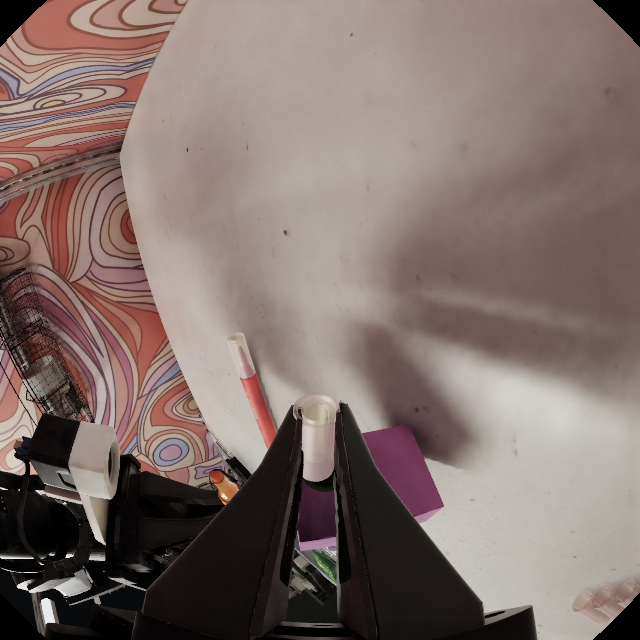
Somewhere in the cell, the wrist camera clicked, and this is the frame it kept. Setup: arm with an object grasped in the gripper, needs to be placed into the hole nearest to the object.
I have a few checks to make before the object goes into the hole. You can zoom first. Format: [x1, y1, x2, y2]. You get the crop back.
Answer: [240, 380, 370, 510]
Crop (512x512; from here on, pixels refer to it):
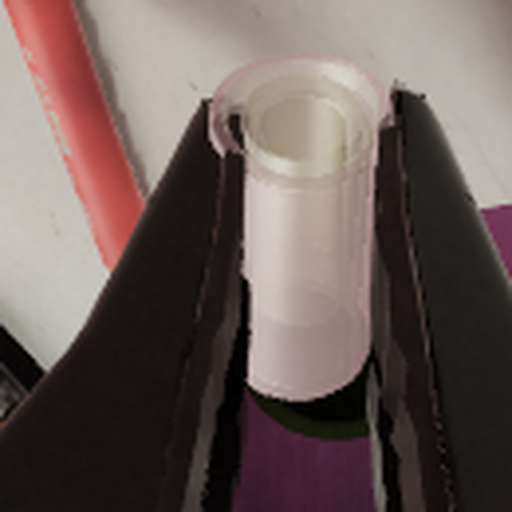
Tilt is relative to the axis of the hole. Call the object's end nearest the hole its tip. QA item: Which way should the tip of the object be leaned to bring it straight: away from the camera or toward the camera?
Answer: The tip should be leaned 5° away from the camera.
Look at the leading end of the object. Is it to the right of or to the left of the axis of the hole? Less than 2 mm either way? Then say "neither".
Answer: Left
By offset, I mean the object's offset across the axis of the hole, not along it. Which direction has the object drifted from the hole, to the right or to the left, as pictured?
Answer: It has drifted to the left.
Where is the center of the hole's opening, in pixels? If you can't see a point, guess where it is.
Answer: (334, 354)
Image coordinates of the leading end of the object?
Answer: (296, 338)
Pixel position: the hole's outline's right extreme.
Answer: (411, 360)
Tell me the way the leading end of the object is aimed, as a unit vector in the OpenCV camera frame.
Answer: [-0.02, 0.86, 0.52]
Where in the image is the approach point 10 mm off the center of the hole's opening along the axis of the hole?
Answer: (340, 314)
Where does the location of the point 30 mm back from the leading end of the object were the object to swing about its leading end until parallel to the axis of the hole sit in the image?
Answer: (307, 188)
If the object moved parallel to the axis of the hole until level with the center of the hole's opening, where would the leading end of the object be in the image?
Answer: (295, 351)
